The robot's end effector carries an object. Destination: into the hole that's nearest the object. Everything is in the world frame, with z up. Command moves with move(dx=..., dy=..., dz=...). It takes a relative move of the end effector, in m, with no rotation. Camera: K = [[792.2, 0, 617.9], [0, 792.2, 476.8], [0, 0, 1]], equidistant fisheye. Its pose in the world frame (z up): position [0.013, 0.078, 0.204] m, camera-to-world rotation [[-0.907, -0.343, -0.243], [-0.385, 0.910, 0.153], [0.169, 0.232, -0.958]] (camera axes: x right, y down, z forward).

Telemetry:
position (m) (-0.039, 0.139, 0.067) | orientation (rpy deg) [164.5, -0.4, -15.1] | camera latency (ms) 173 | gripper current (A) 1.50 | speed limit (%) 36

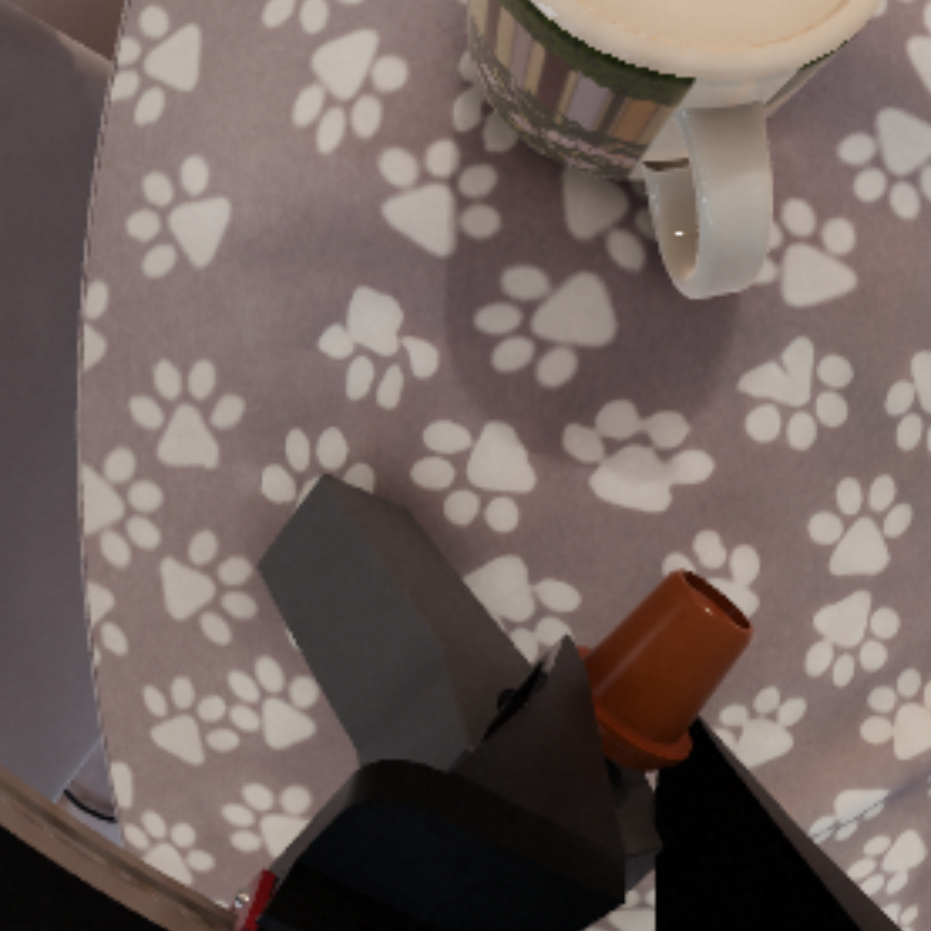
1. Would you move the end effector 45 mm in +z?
move(dx=0.000, dy=0.000, dz=0.045)
